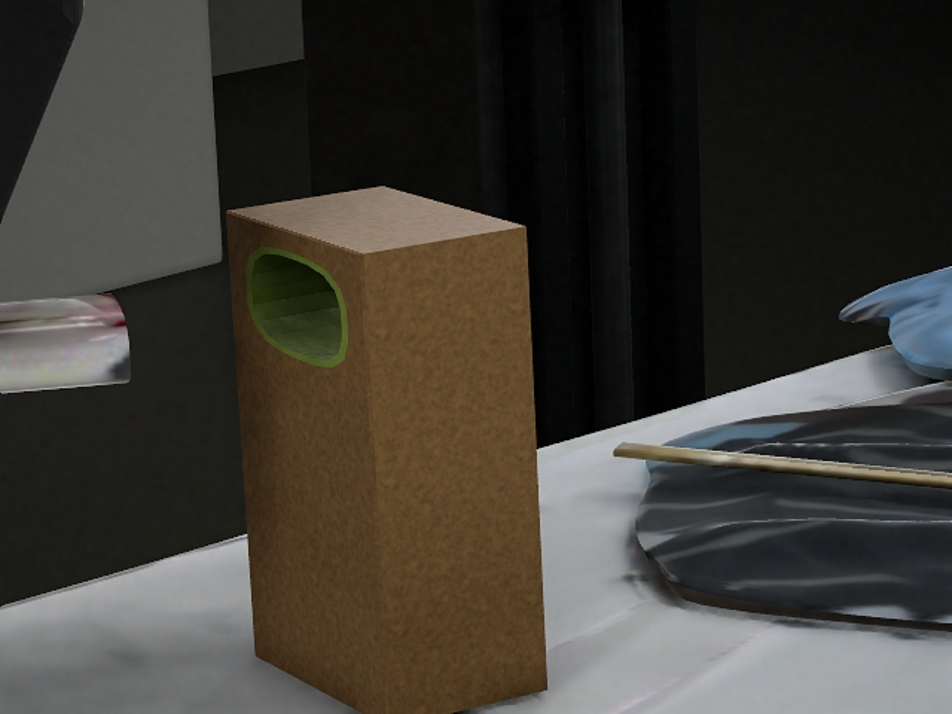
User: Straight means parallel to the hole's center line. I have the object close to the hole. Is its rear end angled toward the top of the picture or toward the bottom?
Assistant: Top
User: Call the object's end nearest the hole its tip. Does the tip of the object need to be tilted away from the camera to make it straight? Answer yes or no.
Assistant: yes
